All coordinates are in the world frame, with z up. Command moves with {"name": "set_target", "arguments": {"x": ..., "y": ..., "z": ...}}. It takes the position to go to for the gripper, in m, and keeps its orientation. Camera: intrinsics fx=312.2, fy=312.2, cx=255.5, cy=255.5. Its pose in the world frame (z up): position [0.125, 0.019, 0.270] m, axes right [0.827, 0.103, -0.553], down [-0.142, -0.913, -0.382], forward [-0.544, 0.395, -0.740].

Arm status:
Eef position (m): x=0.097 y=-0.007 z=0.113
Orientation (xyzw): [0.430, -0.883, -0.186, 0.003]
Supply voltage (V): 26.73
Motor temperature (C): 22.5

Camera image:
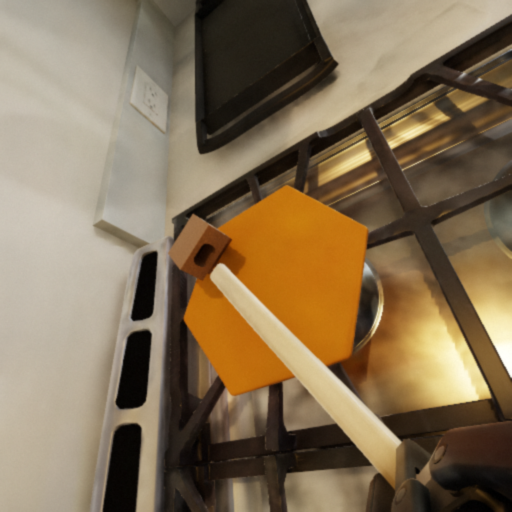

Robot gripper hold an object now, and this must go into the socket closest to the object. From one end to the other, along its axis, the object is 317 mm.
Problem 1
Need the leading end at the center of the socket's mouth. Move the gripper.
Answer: {"name": "set_target", "arguments": {"x": 0.082, "y": 0.008, "z": 0.113}}
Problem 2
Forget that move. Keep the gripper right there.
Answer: {"name": "set_target", "arguments": {"x": 0.097, "y": -0.007, "z": 0.113}}
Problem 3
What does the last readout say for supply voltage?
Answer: 26.73 V
